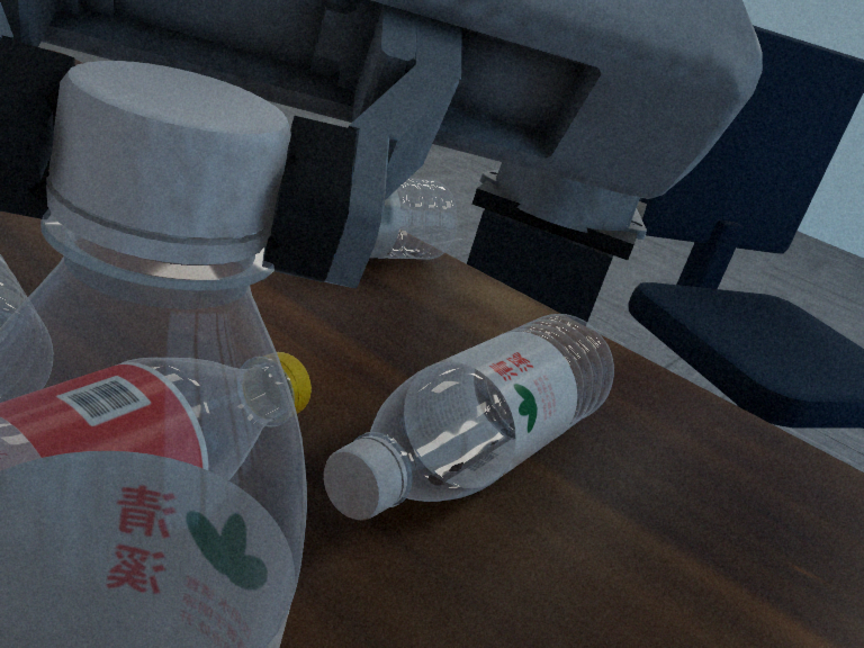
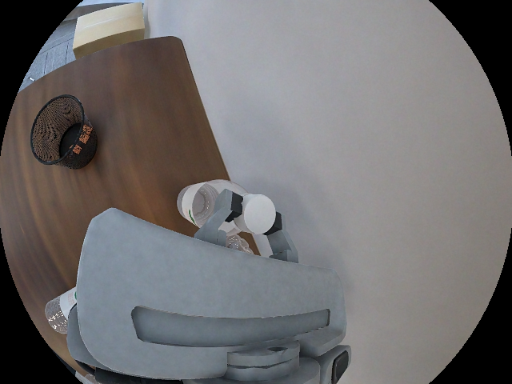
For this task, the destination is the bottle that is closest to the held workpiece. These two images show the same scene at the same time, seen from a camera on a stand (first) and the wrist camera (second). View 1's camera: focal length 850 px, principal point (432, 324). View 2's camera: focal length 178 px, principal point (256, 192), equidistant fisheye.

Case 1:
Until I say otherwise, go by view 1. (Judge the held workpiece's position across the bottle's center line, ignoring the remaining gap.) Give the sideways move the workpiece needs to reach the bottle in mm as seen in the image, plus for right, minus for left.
+0.7 mm
